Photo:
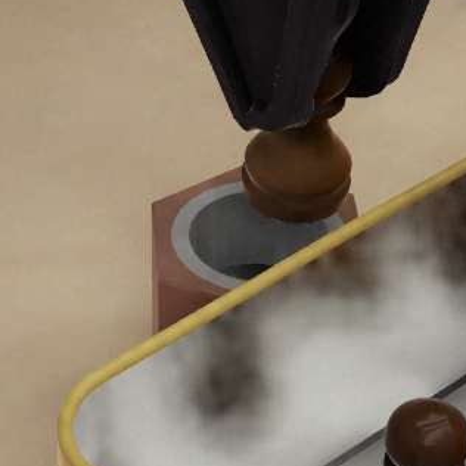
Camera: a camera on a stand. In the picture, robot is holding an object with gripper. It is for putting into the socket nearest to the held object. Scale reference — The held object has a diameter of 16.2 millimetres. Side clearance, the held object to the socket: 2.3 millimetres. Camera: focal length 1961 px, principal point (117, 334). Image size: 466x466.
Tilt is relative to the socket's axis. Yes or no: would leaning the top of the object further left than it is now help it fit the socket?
yes
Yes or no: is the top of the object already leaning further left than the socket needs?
no
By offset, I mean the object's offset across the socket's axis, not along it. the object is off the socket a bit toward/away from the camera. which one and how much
away, 5.7 mm
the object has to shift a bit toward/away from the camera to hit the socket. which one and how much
toward, 5.7 mm
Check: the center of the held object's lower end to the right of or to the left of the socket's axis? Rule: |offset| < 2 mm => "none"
Right
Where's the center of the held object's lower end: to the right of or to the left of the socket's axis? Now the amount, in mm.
4.9 mm right
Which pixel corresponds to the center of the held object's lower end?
(293, 192)
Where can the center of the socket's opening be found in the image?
(258, 234)
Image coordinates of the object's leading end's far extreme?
(295, 158)
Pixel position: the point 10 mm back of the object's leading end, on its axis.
(300, 140)
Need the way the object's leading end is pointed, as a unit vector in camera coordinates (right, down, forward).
[-0.03, 0.71, 0.71]
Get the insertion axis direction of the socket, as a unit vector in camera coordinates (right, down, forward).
[0.02, 0.74, 0.68]
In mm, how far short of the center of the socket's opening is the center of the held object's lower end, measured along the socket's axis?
3.8 mm
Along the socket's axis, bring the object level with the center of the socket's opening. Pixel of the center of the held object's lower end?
(292, 212)
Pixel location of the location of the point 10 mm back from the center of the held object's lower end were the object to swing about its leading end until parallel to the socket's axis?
(296, 138)
